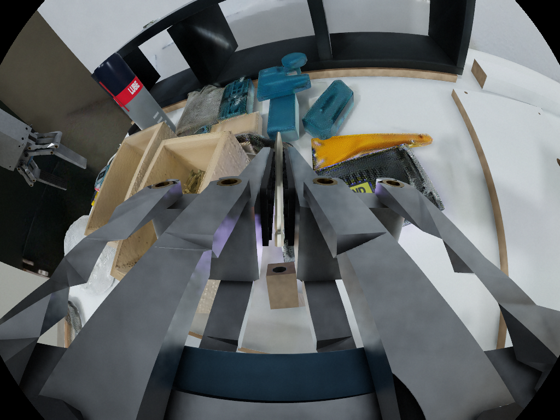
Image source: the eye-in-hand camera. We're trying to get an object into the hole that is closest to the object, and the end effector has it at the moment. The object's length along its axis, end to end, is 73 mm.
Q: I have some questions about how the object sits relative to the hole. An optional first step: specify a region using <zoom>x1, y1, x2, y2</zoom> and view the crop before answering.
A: <zoom>240, 200, 340, 300</zoom>
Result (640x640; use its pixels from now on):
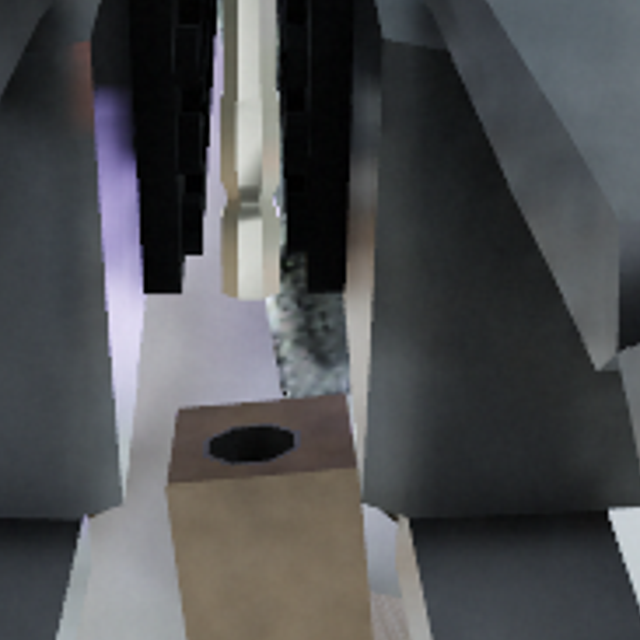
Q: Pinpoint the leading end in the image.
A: (250, 289)
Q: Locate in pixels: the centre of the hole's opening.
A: (251, 443)
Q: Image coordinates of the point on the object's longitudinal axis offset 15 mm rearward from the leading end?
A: (249, 148)
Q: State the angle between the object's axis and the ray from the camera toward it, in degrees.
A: 70.8
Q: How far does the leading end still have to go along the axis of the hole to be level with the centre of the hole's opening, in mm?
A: 18 mm
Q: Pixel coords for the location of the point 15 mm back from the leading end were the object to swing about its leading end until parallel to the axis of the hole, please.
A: (236, 148)
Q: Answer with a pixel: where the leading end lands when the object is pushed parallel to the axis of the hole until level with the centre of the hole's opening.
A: (267, 448)
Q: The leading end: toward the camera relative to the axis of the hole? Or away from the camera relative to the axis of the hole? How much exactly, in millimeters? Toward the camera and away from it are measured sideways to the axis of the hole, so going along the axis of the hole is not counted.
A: 2 mm toward
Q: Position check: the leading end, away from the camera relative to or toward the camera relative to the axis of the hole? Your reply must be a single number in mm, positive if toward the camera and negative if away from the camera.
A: 2
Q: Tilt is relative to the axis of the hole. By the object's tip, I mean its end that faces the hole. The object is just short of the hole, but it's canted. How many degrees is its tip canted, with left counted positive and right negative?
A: +5.2°
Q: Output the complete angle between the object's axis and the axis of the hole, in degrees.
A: 5.4
